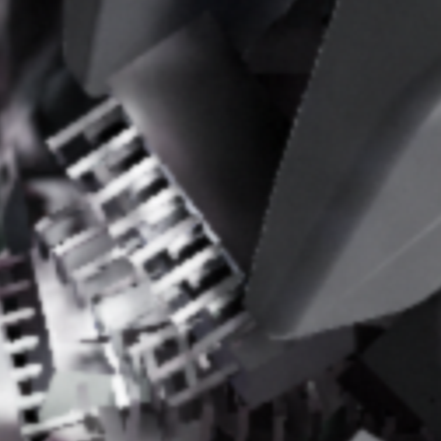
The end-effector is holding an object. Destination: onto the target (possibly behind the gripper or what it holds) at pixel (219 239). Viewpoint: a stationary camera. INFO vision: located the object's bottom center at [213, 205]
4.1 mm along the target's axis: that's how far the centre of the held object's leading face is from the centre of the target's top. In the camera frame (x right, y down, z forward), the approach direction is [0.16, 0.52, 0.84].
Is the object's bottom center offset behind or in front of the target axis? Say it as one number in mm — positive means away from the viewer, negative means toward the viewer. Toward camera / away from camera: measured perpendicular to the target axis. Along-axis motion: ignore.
0.0
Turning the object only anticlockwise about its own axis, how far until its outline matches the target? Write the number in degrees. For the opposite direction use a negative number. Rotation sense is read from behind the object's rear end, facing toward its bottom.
0
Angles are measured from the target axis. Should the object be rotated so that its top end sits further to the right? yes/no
yes
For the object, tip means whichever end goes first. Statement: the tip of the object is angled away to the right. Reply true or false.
true
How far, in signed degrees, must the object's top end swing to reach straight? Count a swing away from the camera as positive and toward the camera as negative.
+18°
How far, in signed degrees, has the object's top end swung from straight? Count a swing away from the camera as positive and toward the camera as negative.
-18°
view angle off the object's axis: 17°
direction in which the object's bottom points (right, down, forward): [0.21, 0.22, 0.95]
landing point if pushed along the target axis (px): [216, 238]
